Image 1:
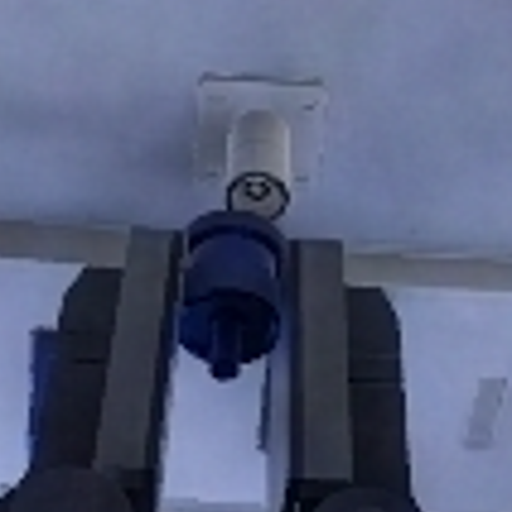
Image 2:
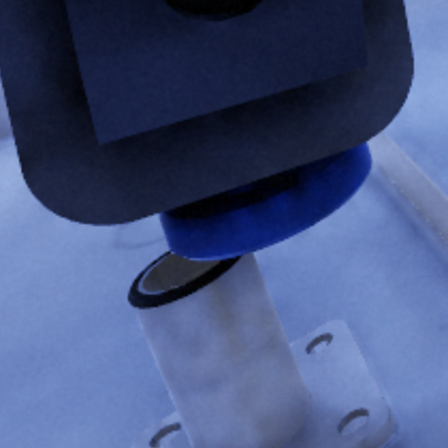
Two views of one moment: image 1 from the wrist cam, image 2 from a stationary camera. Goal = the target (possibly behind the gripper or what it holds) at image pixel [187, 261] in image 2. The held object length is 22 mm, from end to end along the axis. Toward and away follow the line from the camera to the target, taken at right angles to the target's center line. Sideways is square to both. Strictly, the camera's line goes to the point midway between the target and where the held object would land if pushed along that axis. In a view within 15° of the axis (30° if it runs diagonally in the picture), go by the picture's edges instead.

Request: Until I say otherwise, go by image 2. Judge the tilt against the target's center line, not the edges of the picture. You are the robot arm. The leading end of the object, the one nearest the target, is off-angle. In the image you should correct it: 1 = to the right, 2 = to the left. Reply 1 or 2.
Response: 1

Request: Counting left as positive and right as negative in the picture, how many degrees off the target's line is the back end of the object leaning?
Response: -3°

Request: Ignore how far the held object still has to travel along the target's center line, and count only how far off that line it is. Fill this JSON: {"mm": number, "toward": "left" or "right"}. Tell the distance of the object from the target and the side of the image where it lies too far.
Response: {"mm": 7, "toward": "right"}

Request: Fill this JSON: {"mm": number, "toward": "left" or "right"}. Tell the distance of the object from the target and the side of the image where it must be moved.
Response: {"mm": 7, "toward": "left"}
